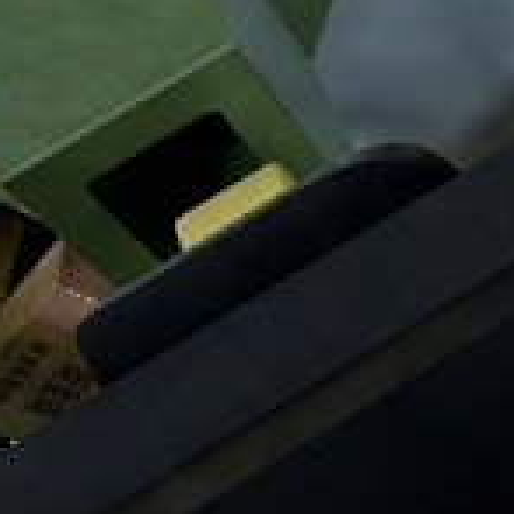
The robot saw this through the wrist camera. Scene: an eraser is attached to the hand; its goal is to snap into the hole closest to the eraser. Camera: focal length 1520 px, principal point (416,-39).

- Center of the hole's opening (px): (205,207)
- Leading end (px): (271,244)
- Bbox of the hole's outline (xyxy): [81, 107, 315, 296]
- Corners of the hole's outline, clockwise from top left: (81,185), (216,107), (315,226), (196,296)
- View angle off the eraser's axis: 50°
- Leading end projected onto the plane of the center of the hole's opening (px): (259,216)
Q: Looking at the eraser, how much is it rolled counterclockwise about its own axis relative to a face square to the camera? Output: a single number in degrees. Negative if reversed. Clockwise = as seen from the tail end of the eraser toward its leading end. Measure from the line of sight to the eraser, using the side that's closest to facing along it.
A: +11
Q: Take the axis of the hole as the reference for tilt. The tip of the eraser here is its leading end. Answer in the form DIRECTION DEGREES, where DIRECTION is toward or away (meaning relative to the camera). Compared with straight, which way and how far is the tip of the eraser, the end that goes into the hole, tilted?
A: away 5
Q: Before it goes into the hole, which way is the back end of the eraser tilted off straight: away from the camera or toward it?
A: The back end is tilted 5° toward the camera.
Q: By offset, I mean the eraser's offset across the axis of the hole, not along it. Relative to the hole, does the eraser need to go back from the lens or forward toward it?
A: Forward toward the lens, 6 mm.
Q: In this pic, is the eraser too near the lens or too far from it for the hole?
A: Too far
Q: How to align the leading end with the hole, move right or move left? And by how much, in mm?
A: Left, 5 mm
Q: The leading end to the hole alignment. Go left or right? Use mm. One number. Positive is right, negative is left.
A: -5
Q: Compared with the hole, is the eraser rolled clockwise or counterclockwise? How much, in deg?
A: 0°
